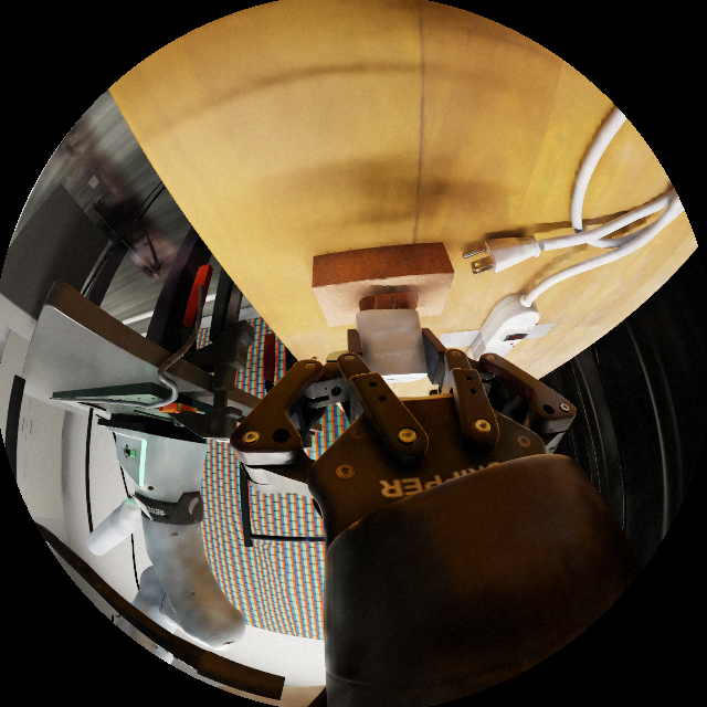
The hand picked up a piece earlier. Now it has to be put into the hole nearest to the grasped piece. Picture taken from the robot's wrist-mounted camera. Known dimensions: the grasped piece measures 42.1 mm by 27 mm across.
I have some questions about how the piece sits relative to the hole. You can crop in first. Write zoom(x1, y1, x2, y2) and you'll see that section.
zoom(310, 270, 480, 440)
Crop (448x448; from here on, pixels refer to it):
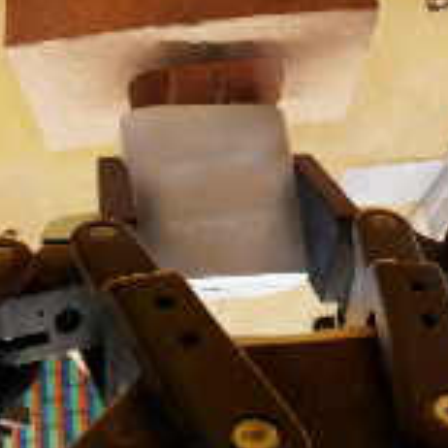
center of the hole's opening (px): (206, 93)
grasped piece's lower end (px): (193, 72)
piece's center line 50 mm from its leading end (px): (214, 257)
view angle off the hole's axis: 57 degrees
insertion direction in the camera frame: [-0.06, -0.92, 0.40]
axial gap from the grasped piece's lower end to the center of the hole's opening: 0.2 mm
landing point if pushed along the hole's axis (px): (192, 72)
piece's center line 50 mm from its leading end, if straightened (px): (218, 250)

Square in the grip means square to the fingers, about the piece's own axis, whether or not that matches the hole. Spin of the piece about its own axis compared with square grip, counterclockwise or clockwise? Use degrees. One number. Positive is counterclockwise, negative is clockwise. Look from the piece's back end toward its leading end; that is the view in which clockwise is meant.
0

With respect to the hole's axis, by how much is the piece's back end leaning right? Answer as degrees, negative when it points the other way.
-1

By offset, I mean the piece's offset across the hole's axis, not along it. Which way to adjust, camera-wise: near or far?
Far.

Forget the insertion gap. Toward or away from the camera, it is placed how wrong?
Too much toward the camera

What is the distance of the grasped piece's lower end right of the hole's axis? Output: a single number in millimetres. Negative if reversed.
-2.7

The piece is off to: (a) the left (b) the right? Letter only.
a

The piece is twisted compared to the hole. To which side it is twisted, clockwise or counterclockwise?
Clockwise

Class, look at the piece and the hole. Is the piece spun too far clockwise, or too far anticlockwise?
clockwise

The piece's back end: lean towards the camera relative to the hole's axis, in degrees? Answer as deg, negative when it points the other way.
-7

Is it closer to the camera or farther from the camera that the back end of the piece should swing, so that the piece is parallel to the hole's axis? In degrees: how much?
closer, 7 degrees
